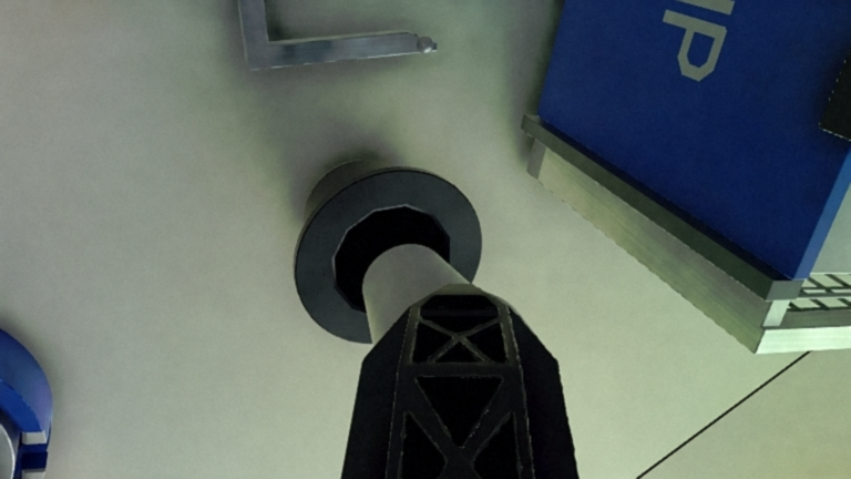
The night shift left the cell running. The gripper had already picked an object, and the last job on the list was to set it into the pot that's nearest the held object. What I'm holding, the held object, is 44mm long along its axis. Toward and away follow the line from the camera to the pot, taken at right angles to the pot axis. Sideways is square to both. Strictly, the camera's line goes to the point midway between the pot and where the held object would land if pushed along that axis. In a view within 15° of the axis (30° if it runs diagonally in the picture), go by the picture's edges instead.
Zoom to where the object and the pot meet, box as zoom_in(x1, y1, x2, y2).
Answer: zoom_in(280, 120, 530, 370)
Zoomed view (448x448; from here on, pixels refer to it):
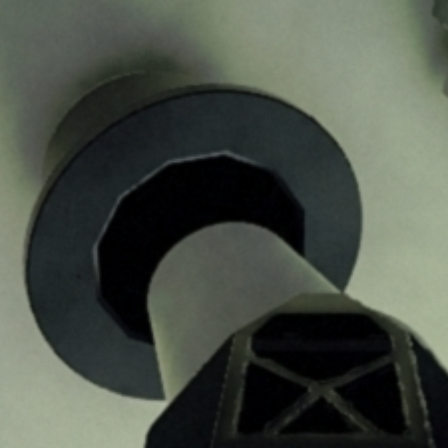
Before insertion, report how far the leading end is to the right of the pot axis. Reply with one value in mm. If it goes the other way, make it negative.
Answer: -0.3
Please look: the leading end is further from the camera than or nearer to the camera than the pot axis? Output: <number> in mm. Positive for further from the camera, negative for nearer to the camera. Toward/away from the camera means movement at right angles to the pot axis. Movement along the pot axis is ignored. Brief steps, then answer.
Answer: Leading end at [223, 290], pot at [202, 254]
Gap along the axis ≈ 17.4 mm
Pushed straight in, it lands at [183, 230]
Its miss has a component of 30.8 px nearer to the camera
Scale that way ≈ 5.93 px/mm
Offset = 30.8 / 5.93 = 5.2 mm
So: -5.2
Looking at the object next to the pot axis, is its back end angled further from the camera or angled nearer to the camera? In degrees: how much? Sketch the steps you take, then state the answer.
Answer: If it were straight, the object would be seen about 36° from end-on
It's seen about 34° from end-on
Its back end leans 36 - 34 = 2° nearer to the camera, so its leading end points further from the camera
So: Nearer, 2°
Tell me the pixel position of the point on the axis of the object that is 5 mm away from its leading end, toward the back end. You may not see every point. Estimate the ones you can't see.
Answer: [234, 310]
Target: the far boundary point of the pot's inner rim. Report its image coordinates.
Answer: [249, 326]
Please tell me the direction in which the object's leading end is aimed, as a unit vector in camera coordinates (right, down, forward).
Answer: [-0.30, -0.44, 0.84]
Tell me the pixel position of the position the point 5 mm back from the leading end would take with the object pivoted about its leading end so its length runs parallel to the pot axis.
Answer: [235, 309]
